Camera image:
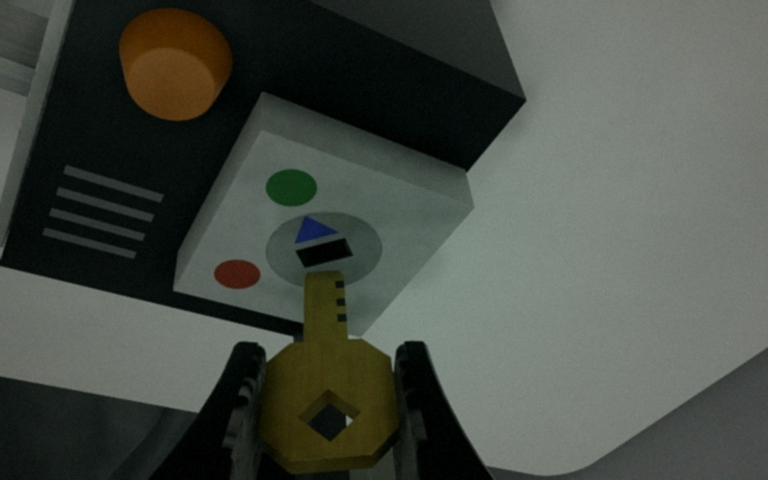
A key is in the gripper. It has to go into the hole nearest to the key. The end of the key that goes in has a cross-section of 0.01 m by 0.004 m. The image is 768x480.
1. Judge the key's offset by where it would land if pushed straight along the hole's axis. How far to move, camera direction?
0.7 mm away from the camera.
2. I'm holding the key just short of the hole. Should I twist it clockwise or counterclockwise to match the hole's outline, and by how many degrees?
Counterclockwise, 16 degrees.
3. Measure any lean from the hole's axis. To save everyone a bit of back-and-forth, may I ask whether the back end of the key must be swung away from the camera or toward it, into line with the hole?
Away
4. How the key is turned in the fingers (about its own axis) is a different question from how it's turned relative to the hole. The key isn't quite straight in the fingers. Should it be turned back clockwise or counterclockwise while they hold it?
It should be turned back clockwise, 3 degrees.
